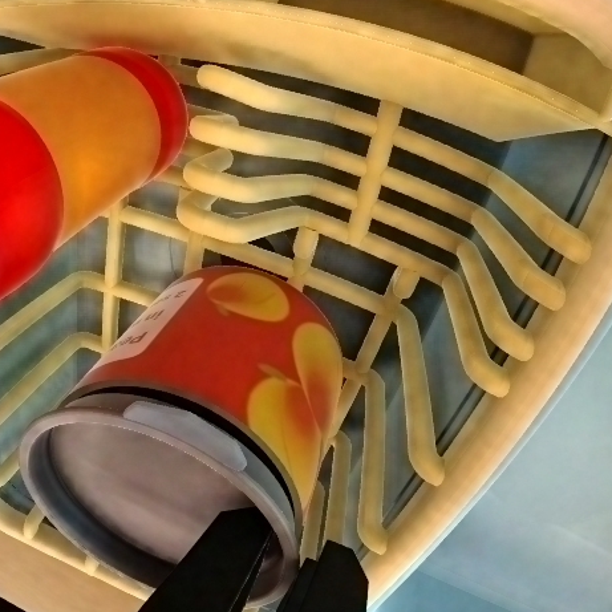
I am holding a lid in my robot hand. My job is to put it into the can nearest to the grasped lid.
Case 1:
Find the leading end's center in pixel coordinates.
[164, 496]
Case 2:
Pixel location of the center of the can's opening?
[167, 491]
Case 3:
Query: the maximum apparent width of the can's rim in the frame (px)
261
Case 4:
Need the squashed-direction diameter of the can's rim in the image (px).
154
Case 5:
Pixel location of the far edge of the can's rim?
[136, 545]
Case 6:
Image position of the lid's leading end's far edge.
[136, 545]
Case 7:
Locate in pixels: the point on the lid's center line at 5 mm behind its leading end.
[155, 514]
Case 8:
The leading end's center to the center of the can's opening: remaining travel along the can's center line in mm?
4.2 mm
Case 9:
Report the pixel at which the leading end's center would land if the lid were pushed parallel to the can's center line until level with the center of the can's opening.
[172, 483]
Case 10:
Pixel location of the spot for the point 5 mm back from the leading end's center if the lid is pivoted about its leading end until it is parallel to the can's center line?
[155, 513]
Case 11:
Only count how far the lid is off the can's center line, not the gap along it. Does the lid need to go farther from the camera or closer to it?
Farther from the camera, by 3.8 mm.
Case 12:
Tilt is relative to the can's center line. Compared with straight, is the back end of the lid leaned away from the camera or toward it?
Away from the camera
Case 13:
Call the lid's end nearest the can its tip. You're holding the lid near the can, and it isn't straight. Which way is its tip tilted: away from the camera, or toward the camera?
toward
